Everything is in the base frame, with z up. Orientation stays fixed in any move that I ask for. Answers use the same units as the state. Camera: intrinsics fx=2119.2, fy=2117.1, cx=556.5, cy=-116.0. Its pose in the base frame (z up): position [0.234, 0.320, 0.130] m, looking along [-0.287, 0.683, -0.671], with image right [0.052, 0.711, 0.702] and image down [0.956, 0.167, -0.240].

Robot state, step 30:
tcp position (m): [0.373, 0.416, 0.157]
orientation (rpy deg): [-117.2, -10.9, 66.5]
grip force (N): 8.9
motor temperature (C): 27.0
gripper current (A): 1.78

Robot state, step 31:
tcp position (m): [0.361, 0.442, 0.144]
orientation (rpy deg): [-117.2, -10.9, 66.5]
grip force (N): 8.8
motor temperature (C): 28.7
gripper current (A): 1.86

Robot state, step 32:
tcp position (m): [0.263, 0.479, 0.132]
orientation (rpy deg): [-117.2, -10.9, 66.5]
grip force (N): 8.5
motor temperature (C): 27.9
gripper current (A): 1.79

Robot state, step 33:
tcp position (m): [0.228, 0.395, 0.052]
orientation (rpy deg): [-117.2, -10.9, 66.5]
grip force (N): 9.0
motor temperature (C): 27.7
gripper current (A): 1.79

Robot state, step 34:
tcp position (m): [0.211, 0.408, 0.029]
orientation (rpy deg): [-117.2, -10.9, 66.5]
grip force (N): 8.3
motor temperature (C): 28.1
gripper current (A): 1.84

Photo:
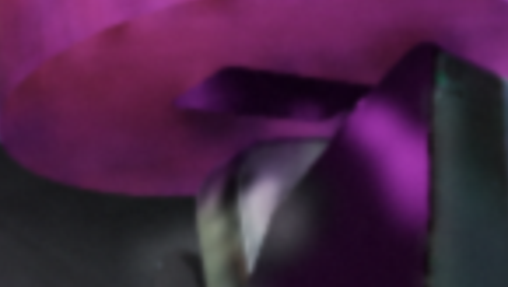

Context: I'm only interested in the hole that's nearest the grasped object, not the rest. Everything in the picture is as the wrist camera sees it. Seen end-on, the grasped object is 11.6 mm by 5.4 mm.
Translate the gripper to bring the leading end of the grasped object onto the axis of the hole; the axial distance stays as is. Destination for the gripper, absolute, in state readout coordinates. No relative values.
[0.210, 0.404, 0.034]
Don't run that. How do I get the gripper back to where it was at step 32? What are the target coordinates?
[0.263, 0.479, 0.132]
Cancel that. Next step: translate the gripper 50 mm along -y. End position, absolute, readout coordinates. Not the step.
[0.211, 0.358, 0.029]
